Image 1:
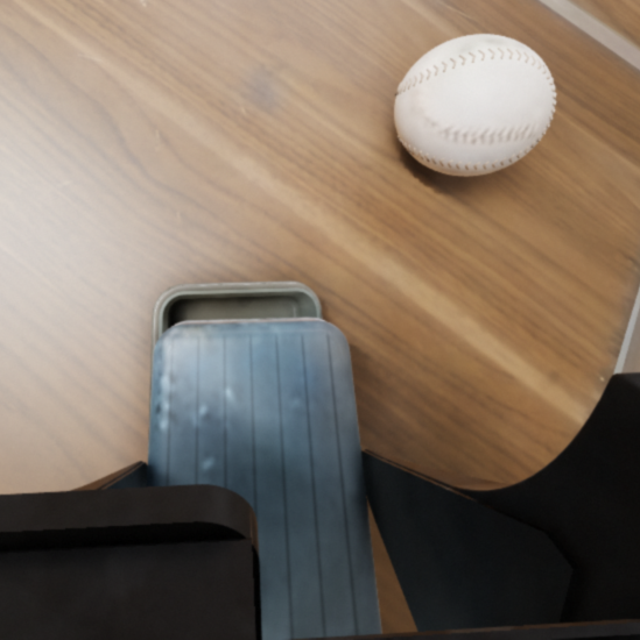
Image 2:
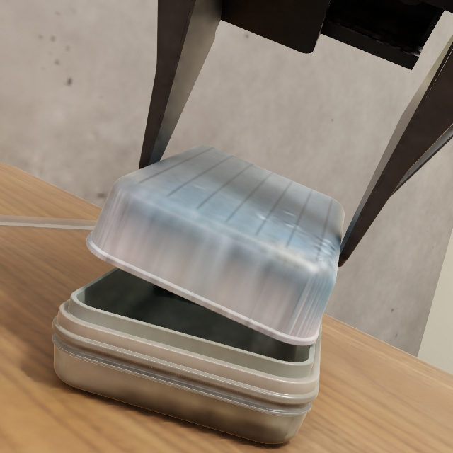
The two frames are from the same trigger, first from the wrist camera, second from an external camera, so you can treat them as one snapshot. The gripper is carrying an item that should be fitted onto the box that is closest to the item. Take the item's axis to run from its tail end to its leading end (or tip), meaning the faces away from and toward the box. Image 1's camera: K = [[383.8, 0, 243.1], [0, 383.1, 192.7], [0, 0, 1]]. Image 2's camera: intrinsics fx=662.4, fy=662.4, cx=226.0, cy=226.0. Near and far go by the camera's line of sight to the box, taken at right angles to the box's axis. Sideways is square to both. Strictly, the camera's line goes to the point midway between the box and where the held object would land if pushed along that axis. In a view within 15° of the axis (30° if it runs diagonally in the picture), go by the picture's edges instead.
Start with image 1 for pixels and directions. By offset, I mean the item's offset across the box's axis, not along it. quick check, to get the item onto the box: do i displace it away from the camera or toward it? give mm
toward the camera, 13.6 mm

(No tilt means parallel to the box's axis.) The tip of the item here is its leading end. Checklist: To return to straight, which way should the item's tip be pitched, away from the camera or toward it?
The tip should be pitched 9° toward the camera.

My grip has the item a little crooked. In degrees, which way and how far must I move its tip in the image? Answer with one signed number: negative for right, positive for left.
6°

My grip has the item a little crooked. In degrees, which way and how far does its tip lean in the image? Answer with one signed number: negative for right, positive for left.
-6°

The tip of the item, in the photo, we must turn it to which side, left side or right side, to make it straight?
left
